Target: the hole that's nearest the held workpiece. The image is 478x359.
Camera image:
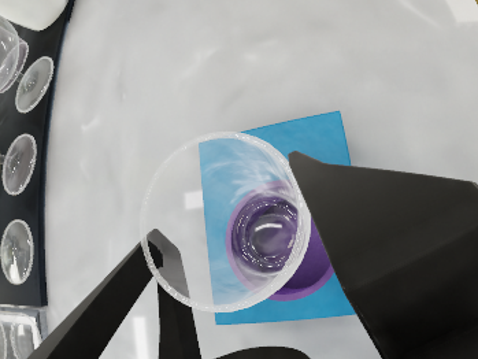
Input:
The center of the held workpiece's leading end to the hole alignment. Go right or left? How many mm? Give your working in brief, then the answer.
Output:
Leading end at (269, 235), hole at (281, 239)
Gap along the axis ≈ 3.0 mm
Pushed straight in, it lands at (271, 235)
Its miss has a component of 10.2 px left
Scale that way ≈ 2.15 px/mm
Offset = 10.2 / 2.15 = 4.7 mm
=> Right, 4.7 mm

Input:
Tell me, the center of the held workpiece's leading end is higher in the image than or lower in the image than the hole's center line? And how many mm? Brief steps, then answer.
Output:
Leading end at (269, 235), hole at (281, 239)
Gap along the axis ≈ 3.0 mm
Pushed straight in, it lands at (271, 235)
Its miss has a component of 4.4 px up in the image
Scale that way ≈ 2.22 px/mm
Offset = 4.4 / 2.22 = 2.0 mm
=> Higher, 2.0 mm

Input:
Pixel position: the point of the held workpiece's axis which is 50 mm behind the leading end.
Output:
(224, 221)

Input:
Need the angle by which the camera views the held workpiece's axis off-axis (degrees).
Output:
17°

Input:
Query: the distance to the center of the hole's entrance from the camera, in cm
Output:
15.1 cm

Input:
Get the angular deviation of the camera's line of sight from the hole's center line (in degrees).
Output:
14°

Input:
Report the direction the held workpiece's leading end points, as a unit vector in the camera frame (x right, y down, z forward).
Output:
[0.33, 0.08, 0.94]

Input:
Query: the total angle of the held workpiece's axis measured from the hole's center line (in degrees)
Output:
1°
